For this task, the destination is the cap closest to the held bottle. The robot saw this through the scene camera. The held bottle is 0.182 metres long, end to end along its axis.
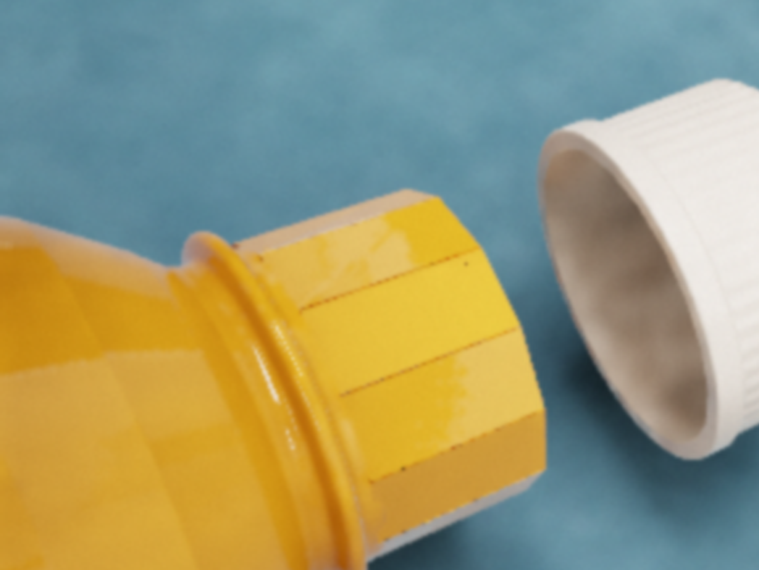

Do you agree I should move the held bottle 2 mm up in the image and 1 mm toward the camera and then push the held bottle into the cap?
Not yet. That move goes the wrong way. Swing the held bottle's back end 4 degrees away from the camera, pivoting on its leading end. Move the held bottle 2 mm down in the image and 1 mm toward the camera. Then slide it straight in.
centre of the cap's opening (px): [622, 298]
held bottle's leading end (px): [467, 340]
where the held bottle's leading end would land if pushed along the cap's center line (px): [610, 280]
